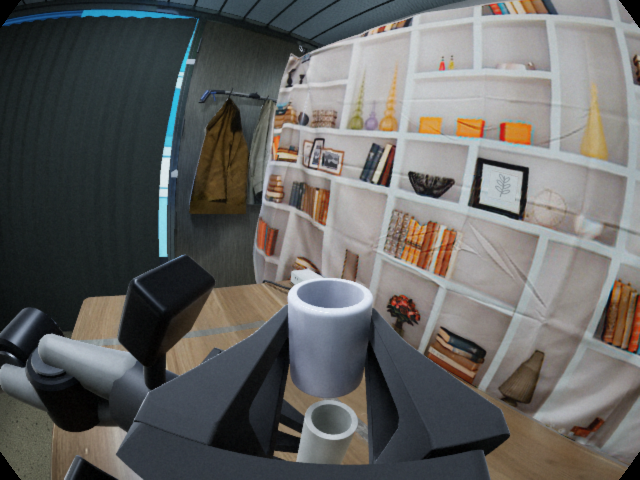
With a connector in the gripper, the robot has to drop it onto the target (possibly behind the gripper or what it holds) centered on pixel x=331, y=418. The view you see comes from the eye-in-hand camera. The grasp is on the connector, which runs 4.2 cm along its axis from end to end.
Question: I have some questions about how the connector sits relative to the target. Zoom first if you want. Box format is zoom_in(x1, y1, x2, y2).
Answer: zoom_in(210, 230, 460, 480)
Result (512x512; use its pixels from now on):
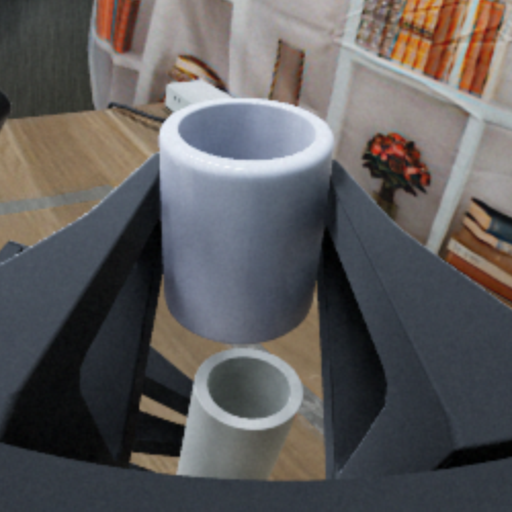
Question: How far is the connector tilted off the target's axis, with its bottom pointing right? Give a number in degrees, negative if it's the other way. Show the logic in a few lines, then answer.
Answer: Bottom at (238, 294)
30 mm back along its center line: (244, 183)
If it were straight, that would be at (260, 184)
The difference has a component of 16.0 px left
At about 5.04 px/mm, that's 16.0 / 5.04 = 3.2 mm
Its top leans asin(3.2 / 30) = 6° that way, so its bottom points right
Answer: +6
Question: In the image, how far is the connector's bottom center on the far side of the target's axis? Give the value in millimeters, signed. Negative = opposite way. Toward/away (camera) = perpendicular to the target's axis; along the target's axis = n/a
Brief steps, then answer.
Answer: Bottom at (238, 294), target at (249, 386)
Gap along the axis ≈ 21.9 mm
Pushed straight on, it lands at (225, 355)
Its miss has a component of 25.2 px to the far side
Scale that way ≈ 2.98 px/mm
Offset = 25.2 / 2.98 = 8.5 mm
Answer: +8.5
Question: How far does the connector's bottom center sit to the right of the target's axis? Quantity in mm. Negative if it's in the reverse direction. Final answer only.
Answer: -7.4
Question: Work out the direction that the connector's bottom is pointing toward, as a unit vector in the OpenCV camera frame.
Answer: [-0.03, 0.97, 0.23]
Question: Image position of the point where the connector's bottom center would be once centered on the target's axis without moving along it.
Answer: (265, 326)
